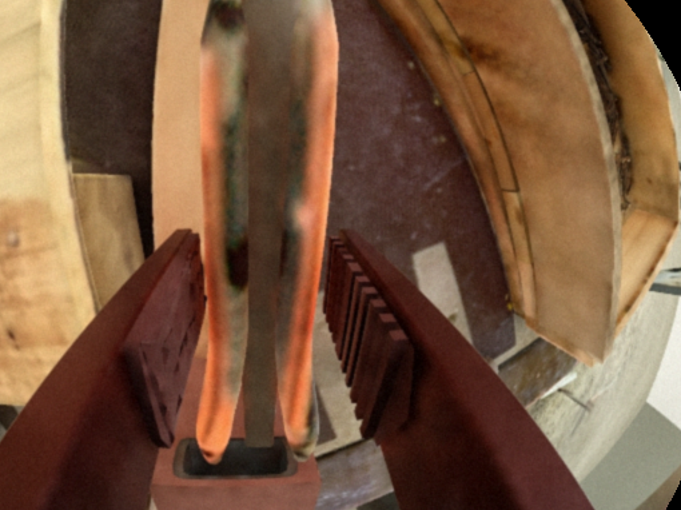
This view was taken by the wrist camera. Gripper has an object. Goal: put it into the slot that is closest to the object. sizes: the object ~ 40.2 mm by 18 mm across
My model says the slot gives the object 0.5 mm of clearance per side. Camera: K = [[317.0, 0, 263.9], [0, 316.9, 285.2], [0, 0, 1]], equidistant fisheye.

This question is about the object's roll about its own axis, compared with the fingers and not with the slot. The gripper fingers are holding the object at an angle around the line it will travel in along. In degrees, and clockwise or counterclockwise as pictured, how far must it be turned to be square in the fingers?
2 degrees, clockwise
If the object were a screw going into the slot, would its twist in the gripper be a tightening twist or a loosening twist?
It would be a loosening twist of 2 degrees.
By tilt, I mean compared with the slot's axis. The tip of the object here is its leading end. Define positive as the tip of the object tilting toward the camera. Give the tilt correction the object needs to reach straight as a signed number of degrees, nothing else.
14
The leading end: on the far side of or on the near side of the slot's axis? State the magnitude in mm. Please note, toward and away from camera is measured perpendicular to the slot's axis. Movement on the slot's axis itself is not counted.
near side, 3.0 mm
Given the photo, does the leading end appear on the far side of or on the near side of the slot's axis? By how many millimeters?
near side, 3.0 mm
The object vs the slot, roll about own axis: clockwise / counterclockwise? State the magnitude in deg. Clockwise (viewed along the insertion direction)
clockwise, 2°
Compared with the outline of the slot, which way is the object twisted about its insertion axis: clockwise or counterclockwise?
It's twisted clockwise.
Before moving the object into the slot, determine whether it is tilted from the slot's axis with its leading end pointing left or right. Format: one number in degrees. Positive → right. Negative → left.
1
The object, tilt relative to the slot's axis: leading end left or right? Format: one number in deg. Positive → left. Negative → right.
-1
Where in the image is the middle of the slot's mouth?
[235, 457]
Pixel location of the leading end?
[257, 442]
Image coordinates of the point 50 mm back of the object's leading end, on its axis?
[260, 345]
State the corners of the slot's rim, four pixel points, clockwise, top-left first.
[185, 440], [284, 438], [291, 473], [181, 475]
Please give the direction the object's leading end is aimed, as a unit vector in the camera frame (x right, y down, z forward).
[-0.03, 0.84, 0.54]
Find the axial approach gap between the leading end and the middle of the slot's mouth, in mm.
12.3 mm
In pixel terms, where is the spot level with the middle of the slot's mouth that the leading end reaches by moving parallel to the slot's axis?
[257, 463]
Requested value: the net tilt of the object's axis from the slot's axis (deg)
15°
